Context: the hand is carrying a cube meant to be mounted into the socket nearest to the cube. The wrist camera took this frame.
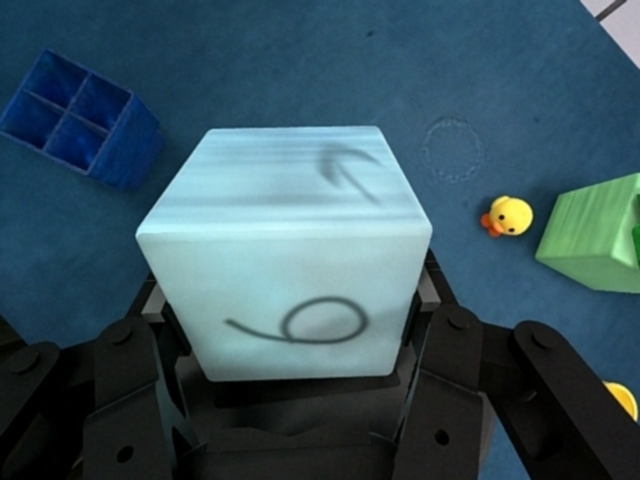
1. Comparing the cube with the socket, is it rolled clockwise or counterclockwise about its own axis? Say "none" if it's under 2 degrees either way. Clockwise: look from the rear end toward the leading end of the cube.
Clockwise

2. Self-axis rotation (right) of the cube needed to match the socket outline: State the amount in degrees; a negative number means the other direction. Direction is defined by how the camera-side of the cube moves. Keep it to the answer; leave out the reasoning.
5

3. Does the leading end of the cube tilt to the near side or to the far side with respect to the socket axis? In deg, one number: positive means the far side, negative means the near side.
10

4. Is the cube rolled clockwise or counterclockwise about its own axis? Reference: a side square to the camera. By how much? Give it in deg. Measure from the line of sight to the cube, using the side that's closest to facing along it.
Clockwise, 2 degrees
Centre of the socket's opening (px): x=303, y=327
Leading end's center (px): x=301, y=305
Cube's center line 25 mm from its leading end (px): x=299, y=266
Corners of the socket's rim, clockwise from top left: x=235, y=287, x=357, y=277, x=403, y=385, x=212, y=409
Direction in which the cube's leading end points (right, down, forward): [-0.01, 0.78, 0.63]
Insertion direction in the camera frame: [0.00, 0.88, 0.47]
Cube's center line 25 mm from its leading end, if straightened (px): x=299, y=260
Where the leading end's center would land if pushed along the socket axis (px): x=302, y=326
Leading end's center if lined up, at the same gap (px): x=302, y=306
